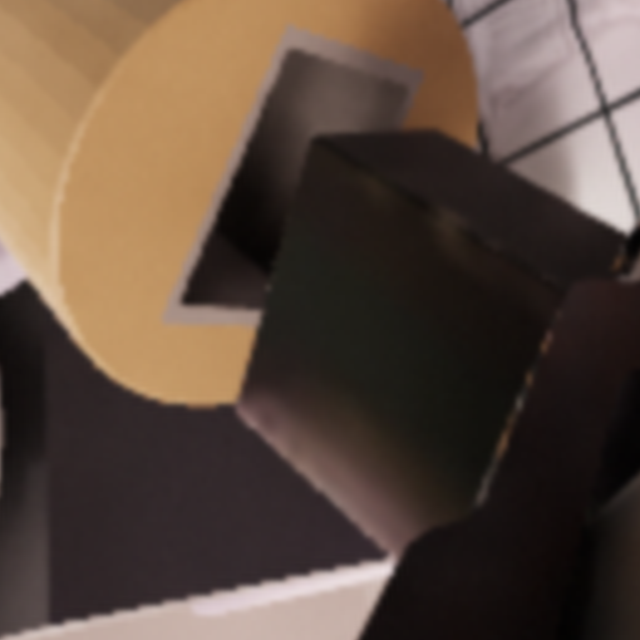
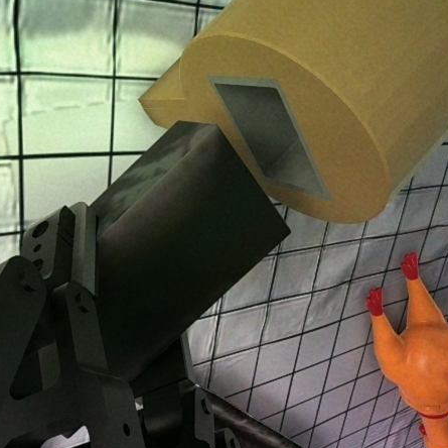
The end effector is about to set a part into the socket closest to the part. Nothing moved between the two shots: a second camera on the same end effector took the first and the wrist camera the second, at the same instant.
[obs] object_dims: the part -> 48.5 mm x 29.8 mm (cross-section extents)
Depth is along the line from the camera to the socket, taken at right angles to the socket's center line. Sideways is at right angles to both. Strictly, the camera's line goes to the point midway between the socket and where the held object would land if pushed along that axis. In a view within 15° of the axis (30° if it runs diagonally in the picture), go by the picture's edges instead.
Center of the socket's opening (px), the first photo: [300, 189]
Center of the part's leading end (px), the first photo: [337, 262]
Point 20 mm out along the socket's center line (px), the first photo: [365, 238]
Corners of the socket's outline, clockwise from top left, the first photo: [289, 44], [410, 86], [310, 314], [177, 304]
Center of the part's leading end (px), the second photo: [235, 173]
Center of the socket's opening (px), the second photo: [269, 138]
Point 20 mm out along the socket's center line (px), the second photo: [233, 177]
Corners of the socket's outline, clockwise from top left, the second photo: [213, 82], [276, 87], [325, 194], [264, 176]
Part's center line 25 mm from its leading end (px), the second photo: [183, 222]
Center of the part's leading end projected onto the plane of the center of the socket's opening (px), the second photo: [275, 131]
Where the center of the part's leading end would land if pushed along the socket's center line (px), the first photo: [269, 208]
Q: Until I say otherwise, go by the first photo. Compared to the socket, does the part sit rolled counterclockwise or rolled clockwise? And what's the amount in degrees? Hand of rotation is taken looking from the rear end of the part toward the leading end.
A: 11° counterclockwise
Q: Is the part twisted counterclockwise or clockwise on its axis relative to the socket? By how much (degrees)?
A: 11° counterclockwise
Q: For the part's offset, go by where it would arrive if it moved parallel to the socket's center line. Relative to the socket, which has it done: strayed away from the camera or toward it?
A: toward
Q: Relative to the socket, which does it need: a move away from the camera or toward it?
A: away
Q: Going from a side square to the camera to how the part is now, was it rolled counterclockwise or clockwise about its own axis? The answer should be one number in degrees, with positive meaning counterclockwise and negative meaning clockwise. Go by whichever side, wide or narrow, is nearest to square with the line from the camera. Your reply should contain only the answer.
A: 30
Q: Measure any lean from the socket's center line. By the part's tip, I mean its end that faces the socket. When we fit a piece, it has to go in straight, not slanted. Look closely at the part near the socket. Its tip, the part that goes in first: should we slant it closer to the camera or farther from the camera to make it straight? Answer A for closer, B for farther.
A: B
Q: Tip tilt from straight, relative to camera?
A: 5° toward the camera.
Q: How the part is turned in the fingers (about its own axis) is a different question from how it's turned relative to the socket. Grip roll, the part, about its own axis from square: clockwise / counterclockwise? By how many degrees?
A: 11° counterclockwise
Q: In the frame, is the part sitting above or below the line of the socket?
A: Below
